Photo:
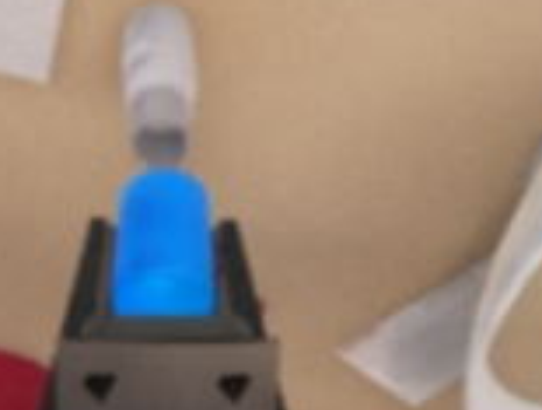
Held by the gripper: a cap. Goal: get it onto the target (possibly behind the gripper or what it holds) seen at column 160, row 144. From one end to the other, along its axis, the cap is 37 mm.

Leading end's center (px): (163, 203)
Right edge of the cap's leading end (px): (208, 203)
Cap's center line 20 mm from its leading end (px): (163, 255)
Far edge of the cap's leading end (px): (164, 236)
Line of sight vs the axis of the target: 33.0°
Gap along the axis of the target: 24.5 mm
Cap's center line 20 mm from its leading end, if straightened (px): (165, 252)
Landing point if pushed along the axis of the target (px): (162, 153)
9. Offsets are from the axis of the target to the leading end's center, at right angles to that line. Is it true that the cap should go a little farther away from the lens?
No
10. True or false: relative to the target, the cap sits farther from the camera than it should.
True
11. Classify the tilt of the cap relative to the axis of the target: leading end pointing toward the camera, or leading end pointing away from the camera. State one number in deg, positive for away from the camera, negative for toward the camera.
-2.8
